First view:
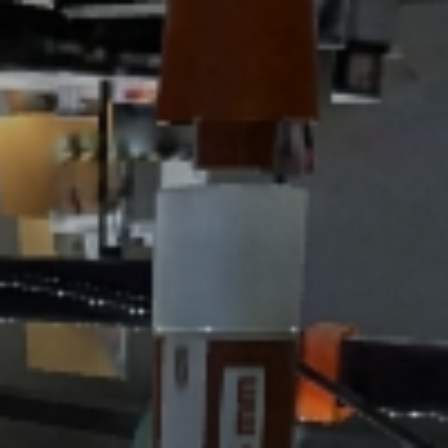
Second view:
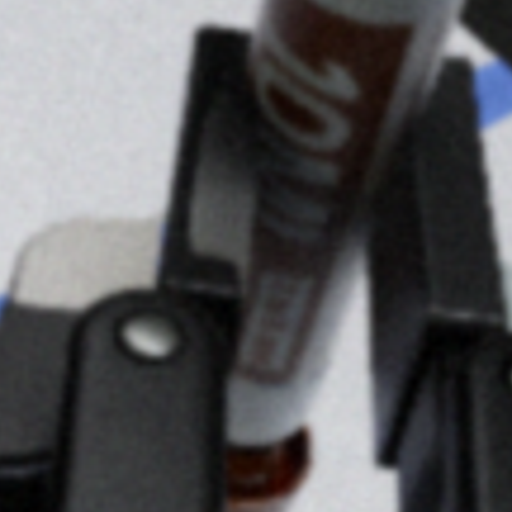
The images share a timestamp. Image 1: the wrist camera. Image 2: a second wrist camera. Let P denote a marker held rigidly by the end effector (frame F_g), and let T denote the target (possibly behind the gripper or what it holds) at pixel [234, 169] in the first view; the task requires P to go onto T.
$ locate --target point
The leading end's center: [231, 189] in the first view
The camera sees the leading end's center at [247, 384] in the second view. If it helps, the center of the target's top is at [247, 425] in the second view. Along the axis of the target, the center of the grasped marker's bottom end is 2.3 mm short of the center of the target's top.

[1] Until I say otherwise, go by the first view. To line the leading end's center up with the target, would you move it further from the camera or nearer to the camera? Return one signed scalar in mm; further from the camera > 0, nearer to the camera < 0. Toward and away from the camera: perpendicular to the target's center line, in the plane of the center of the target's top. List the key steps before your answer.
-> The first view: leading end at [231, 189], target at [234, 169]
The second view: leading end at [247, 384], target at [247, 425]
Let g be the gap along the axis, d the offset away from the first view's camera, and s the offset to the right in the first view
s ≈ -0.3 mm
In the first view it looks 2.3 mm out along the axis: 1.0 g - 0.01 d = 2.3
In the second view it looks 5.2 mm out along the axis: 0.52 g + 0.81 d - 0.27 s = 5.2
Solving: g = 2.3 mm, d = 4.8 mm
=> -4.8

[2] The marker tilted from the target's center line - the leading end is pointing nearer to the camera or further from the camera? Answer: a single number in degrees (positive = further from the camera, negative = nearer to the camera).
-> 5
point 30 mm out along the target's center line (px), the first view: [225, 425]
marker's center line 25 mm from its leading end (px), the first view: [223, 399]
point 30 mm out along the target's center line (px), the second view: [279, 290]
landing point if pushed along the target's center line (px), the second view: [245, 393]
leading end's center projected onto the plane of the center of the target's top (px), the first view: [231, 169]

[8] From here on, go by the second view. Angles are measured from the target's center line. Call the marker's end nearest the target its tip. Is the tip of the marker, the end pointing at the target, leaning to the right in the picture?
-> No

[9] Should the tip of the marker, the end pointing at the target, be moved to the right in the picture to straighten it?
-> Yes

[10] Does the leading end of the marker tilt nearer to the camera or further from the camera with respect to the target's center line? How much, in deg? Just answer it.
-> further, 5°

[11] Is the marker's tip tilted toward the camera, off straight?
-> No.

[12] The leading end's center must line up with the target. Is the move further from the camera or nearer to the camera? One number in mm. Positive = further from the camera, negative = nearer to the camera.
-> -4.7

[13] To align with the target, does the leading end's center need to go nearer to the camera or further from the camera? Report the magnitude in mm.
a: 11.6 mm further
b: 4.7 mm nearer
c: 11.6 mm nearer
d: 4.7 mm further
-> b
